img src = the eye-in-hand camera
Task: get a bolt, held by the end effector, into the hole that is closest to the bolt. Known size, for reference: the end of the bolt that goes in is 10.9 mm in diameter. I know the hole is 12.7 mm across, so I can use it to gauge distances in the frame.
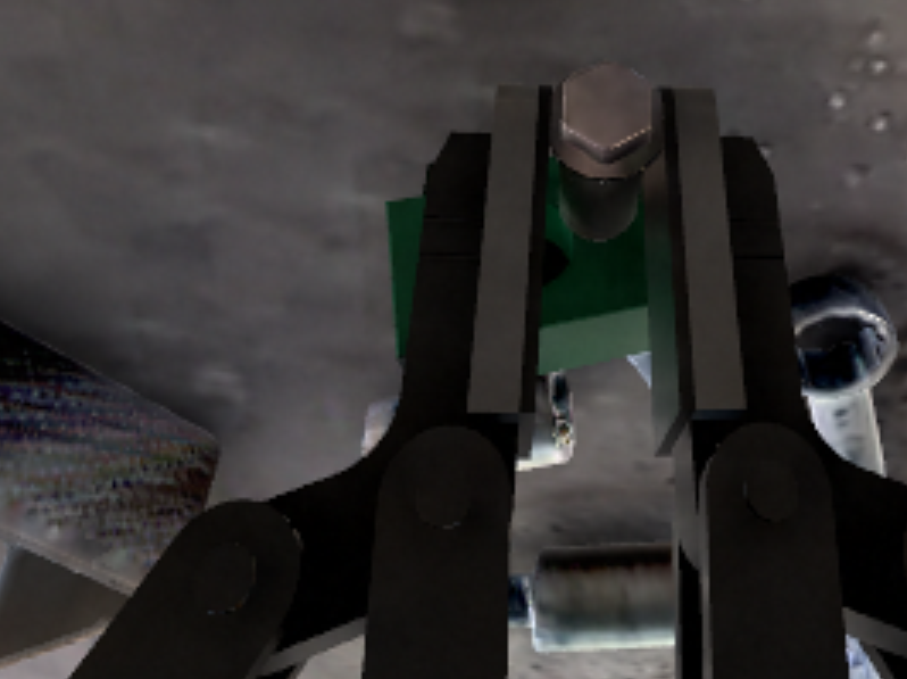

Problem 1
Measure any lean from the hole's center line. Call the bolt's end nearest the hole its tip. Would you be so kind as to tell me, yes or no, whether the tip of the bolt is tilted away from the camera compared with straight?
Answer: No
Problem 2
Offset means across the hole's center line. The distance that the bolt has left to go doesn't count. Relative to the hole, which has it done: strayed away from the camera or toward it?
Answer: away
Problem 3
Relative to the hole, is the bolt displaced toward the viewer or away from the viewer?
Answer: Away from the viewer
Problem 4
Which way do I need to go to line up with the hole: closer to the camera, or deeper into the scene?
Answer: Closer to the camera.
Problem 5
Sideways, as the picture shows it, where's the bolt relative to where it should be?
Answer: Too far right
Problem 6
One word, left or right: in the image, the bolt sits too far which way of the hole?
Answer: right
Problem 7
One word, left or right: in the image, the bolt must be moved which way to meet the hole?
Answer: left
